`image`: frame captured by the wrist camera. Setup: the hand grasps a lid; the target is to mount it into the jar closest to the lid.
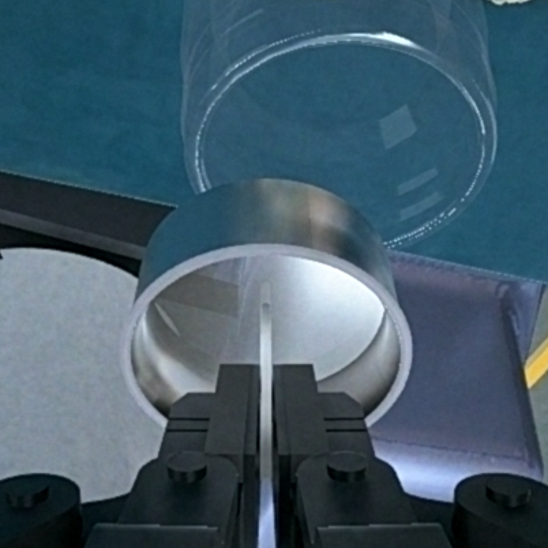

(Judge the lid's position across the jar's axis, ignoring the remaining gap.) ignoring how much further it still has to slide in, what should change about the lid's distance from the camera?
make it closer

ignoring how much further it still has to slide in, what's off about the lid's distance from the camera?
it's too far

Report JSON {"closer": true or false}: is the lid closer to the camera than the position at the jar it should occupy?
{"closer": false}

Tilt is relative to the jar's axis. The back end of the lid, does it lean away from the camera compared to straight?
No

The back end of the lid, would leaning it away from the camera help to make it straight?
Yes

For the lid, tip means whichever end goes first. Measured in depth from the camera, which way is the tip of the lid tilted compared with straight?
Away from the camera

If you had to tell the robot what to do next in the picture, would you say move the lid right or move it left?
I'd say move it right.
